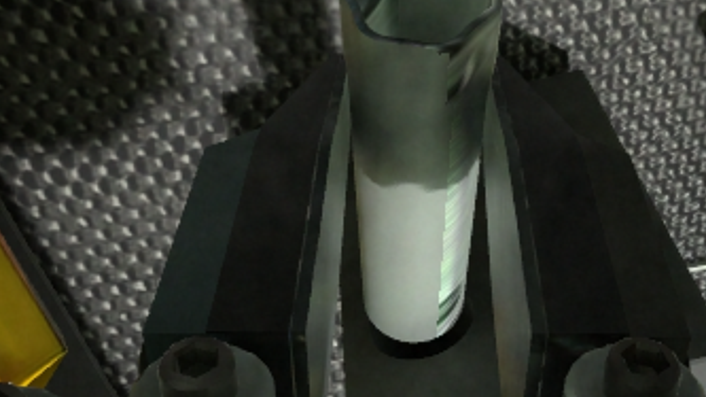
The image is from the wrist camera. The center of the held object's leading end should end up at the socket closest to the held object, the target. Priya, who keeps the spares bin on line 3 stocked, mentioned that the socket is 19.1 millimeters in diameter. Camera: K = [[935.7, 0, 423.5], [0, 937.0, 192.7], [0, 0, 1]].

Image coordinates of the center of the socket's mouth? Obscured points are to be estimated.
(420, 319)

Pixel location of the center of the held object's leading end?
(413, 299)

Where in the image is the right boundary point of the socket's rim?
(472, 302)

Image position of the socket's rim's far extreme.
(410, 285)

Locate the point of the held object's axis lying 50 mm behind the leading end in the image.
(417, 119)

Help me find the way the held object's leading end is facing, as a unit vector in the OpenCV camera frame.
[-0.02, 0.56, 0.83]

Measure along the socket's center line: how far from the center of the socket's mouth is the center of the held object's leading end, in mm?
5.3 mm

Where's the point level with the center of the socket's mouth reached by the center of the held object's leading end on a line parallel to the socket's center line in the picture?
(420, 320)

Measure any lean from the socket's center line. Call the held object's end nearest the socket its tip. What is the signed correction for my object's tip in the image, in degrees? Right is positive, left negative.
8°

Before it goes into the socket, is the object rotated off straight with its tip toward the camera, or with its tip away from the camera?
It's rotated with its tip away from the camera.

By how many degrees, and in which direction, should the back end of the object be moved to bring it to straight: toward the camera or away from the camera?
22°, away from the camera

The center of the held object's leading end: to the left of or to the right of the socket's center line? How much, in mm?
Left, 0.2 mm

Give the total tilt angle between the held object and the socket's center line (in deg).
24°
